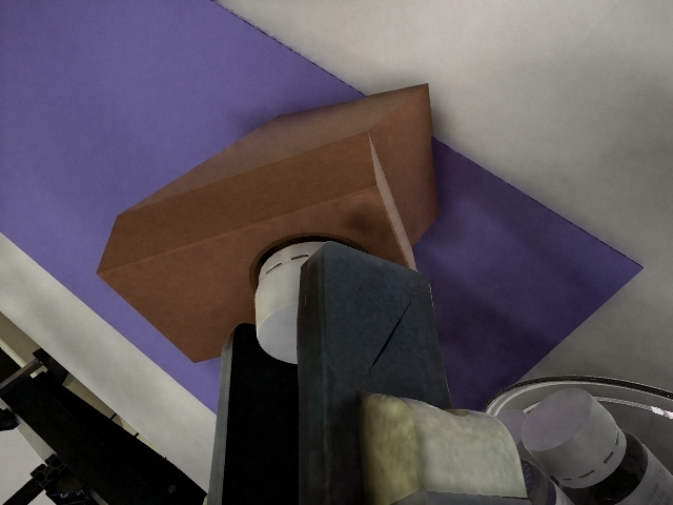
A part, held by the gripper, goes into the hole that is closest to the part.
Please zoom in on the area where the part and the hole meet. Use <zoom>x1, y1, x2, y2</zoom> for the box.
<zoom>180, 190, 400, 410</zoom>
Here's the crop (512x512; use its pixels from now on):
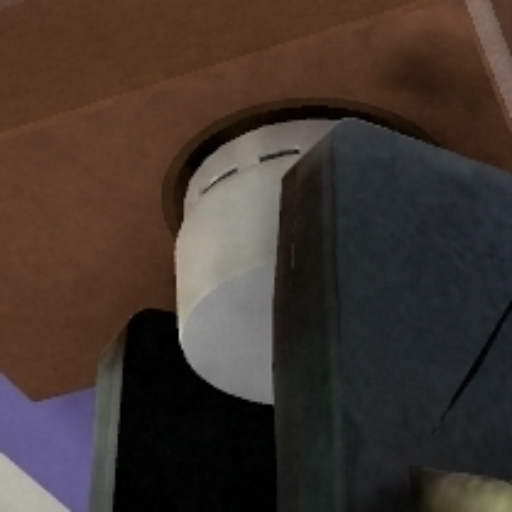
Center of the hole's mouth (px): (311, 204)
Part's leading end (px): (308, 202)
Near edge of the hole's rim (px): (308, 106)
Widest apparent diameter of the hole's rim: 275 px
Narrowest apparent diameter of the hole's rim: 180 px
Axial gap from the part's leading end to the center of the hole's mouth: 1 mm
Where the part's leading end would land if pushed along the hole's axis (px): (308, 191)
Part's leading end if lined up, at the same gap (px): (311, 214)

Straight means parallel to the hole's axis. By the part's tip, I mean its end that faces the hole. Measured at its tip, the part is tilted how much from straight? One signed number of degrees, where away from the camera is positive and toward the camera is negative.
-2°

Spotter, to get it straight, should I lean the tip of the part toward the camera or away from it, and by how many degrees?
Away from the camera, 2°

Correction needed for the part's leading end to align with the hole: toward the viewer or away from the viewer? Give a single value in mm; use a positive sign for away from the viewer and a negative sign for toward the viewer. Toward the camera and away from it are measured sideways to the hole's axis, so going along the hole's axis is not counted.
+2

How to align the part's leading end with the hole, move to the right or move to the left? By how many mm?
0 mm
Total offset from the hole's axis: 2 mm
